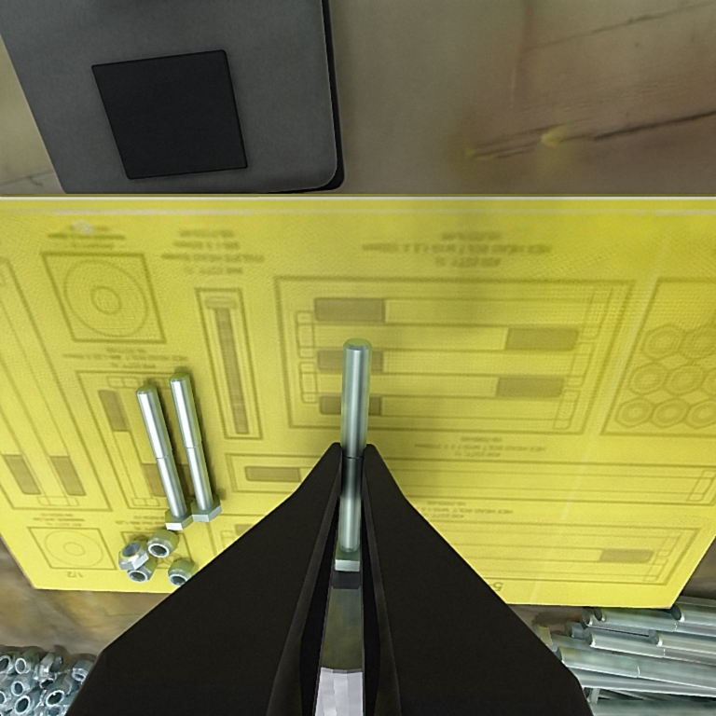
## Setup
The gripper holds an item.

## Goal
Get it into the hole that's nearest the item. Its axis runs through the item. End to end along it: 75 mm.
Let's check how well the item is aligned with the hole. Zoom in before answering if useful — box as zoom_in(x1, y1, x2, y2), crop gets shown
zoom_in(240, 420, 470, 650)
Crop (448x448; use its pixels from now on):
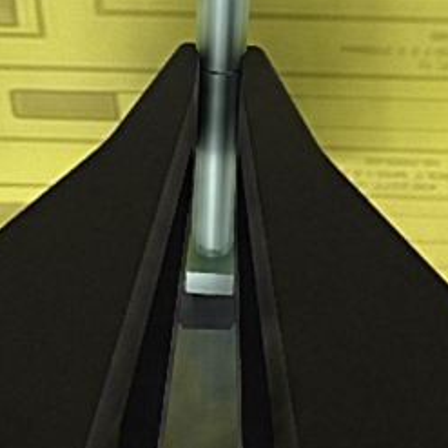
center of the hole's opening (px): [209, 289]
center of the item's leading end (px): [211, 262]
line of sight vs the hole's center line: 34°
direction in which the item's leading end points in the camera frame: [-0.04, 0.93, 0.37]
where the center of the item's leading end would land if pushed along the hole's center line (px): [212, 287]
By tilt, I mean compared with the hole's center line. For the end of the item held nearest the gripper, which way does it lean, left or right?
right
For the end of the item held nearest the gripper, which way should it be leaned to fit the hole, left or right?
left
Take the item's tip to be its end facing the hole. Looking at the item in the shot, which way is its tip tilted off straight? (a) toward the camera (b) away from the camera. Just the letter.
a
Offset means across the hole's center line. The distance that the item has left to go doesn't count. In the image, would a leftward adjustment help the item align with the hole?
Yes
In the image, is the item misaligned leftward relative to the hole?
No
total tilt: 6°
